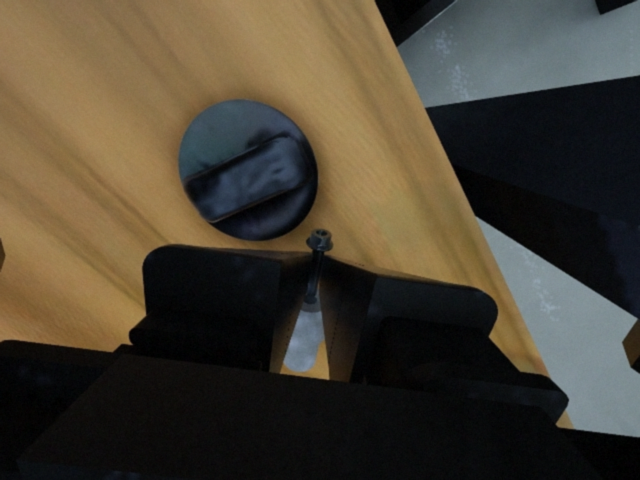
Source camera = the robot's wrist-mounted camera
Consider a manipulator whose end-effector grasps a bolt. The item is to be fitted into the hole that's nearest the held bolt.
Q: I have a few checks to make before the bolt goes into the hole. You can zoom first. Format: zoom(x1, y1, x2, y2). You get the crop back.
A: zoom(250, 240, 350, 340)
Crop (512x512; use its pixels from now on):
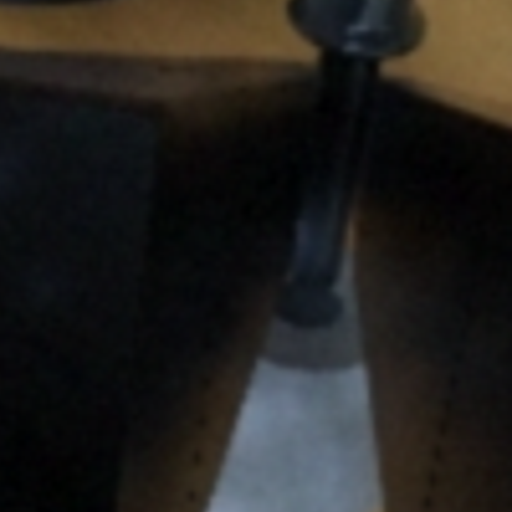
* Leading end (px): (313, 272)
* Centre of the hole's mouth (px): (305, 303)
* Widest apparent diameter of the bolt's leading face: 55 px
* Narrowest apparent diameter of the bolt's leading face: 36 px
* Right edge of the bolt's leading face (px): (341, 277)
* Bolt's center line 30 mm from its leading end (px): (356, 24)
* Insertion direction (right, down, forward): [-0.16, 0.89, 0.43]
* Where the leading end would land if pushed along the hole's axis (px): (310, 292)
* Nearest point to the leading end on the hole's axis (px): (308, 283)
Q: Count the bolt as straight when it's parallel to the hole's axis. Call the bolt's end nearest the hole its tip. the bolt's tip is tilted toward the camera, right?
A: no
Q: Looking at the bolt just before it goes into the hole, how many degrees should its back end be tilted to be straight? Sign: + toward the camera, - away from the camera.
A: -3°
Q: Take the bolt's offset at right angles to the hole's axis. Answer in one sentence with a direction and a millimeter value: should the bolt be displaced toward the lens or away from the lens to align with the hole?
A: It should be displaced 1.9 mm toward the lens.
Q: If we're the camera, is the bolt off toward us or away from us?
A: away from us
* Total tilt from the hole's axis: 3°
